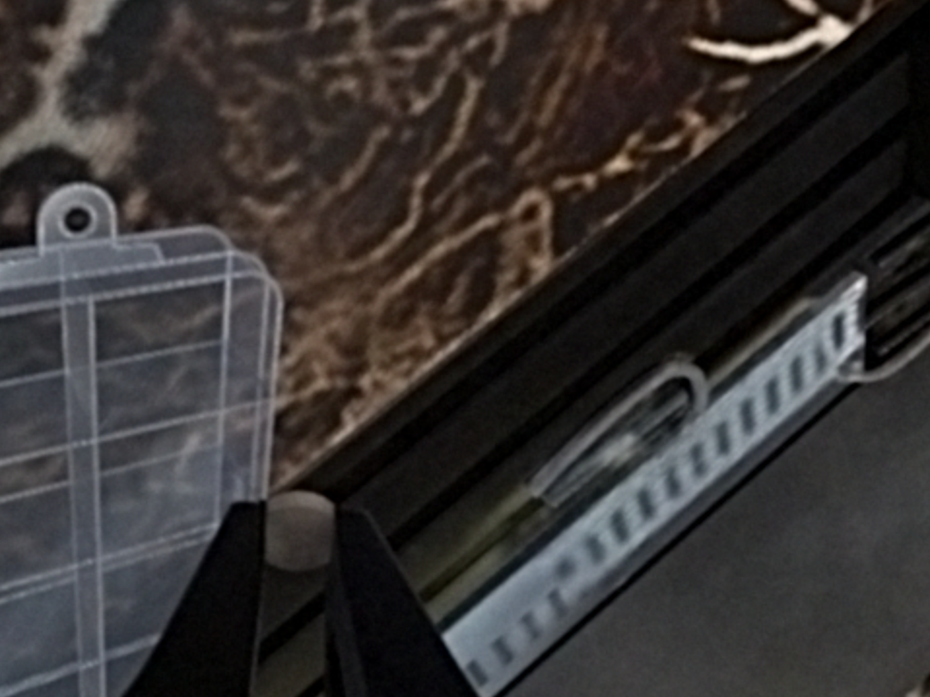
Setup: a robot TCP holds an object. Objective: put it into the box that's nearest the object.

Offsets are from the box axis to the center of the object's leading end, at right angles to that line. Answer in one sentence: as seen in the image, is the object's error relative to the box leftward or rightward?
Its error is rightward.

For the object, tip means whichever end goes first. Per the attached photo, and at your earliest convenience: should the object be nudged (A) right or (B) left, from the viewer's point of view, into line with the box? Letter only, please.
B

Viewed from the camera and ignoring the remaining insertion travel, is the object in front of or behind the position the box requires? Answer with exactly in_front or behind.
in_front

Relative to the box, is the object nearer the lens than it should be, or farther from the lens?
Nearer

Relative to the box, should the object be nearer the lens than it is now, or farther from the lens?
Farther

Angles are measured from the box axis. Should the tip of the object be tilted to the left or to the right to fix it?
The tip should be tilted to the left.

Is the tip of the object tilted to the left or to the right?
The tip is tilted to the right.

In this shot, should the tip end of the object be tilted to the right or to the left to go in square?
It should be tilted to the left.
